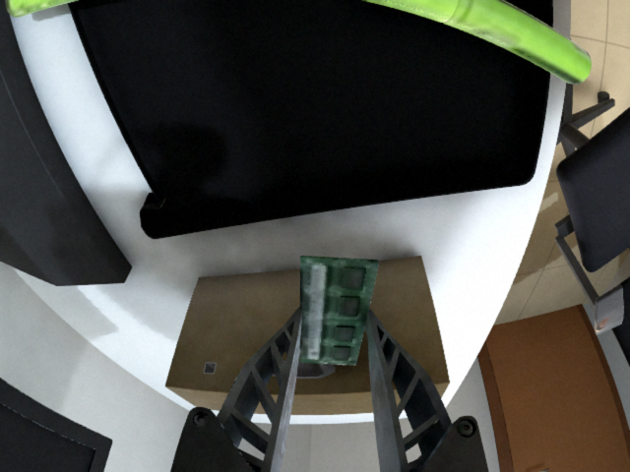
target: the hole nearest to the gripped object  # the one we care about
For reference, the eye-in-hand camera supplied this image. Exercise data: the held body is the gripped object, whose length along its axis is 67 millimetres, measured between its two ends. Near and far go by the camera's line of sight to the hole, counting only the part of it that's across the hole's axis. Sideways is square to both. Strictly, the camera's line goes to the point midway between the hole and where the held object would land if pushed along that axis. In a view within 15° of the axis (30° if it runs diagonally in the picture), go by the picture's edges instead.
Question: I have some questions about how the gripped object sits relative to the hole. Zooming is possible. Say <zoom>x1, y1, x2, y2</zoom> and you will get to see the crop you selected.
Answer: <zoom>230, 180, 480, 430</zoom>
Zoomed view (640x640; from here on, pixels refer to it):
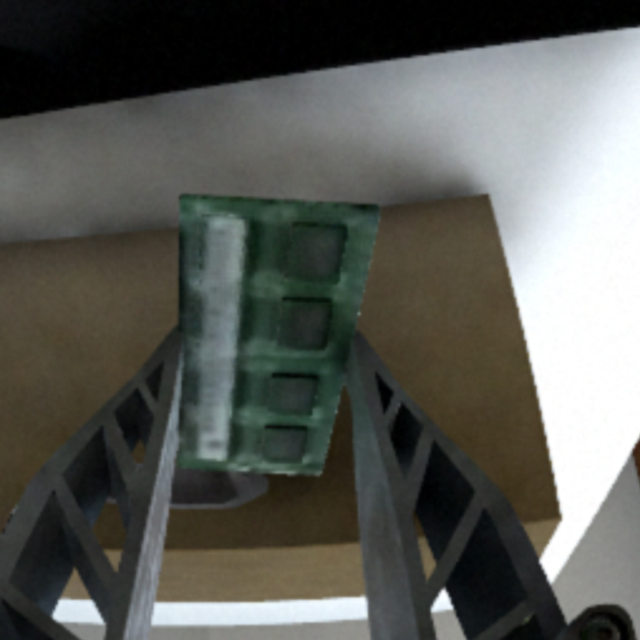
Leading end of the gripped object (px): (249, 470)
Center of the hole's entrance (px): (172, 485)
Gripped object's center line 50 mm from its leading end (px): (271, 289)
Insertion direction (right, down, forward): [0.19, 0.72, 0.67]
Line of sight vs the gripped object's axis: 34°
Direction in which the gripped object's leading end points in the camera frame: [-0.04, 0.84, 0.54]
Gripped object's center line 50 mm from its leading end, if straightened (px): (195, 336)
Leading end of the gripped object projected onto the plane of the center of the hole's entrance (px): (259, 496)
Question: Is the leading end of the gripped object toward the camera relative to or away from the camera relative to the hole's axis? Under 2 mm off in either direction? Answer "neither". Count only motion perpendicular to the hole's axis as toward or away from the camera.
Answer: Toward
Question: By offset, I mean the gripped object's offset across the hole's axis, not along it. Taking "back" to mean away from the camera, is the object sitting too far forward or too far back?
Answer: too far forward
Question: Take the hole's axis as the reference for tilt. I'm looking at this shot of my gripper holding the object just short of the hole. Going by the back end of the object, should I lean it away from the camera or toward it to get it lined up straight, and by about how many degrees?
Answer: Toward the camera, 3°
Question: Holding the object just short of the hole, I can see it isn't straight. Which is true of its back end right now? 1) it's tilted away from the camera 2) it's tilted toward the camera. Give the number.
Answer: 1
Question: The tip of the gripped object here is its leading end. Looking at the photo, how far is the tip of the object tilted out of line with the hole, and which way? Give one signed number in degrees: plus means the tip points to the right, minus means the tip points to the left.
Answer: -16°
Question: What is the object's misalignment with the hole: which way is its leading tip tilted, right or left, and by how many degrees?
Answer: Left, 16 degrees
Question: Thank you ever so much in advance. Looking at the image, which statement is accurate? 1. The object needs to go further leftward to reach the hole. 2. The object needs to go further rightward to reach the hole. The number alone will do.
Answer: 1
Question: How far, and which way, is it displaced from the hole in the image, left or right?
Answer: 15.4 mm right
